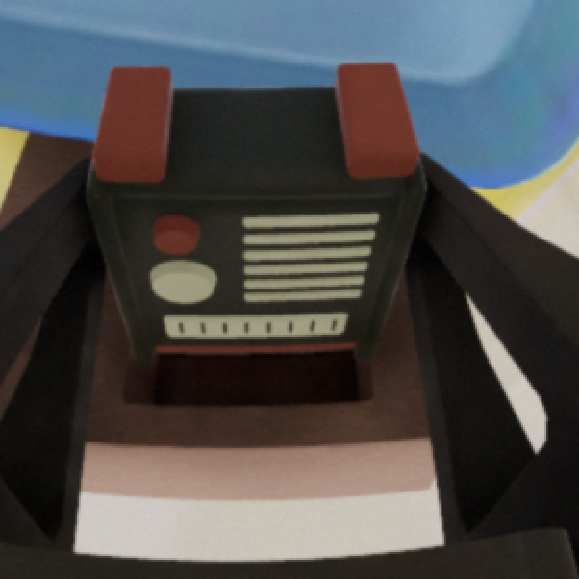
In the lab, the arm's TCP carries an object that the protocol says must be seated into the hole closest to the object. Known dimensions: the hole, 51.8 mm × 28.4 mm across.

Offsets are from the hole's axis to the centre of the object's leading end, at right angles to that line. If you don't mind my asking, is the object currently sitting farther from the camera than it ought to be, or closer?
farther
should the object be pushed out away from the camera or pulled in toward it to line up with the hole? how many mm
pulled in toward the camera, 5 mm
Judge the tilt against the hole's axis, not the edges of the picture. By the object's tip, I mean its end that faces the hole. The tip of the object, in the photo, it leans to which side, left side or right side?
left
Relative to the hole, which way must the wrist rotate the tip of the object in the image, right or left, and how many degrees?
Right, 3 degrees
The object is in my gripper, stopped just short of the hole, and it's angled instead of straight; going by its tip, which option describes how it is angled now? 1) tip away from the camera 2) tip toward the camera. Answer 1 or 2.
1
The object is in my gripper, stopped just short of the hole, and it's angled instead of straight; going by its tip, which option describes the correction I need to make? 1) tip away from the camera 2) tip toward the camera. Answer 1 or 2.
2
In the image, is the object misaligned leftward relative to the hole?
No
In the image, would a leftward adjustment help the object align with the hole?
Yes
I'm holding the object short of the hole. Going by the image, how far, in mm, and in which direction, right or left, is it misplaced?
2 mm, right
